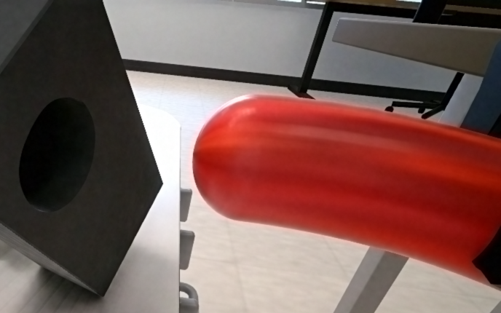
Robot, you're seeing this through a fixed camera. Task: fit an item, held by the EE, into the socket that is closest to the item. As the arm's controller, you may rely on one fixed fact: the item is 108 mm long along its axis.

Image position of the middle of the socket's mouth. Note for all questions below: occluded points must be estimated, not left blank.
[61, 156]
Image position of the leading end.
[196, 139]
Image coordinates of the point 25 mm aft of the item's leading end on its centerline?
[313, 178]
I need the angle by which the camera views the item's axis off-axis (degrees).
87
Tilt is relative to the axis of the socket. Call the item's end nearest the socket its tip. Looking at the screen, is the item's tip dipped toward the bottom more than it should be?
No
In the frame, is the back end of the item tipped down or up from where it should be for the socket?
down
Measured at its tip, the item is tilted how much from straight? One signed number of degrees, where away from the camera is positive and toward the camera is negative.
-15°
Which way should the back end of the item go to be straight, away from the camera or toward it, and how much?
Toward the camera, 15 degrees.
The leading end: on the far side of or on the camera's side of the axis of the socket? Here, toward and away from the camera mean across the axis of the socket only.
far side
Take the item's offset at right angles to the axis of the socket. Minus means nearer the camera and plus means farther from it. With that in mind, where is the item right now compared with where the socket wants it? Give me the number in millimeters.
+5 mm
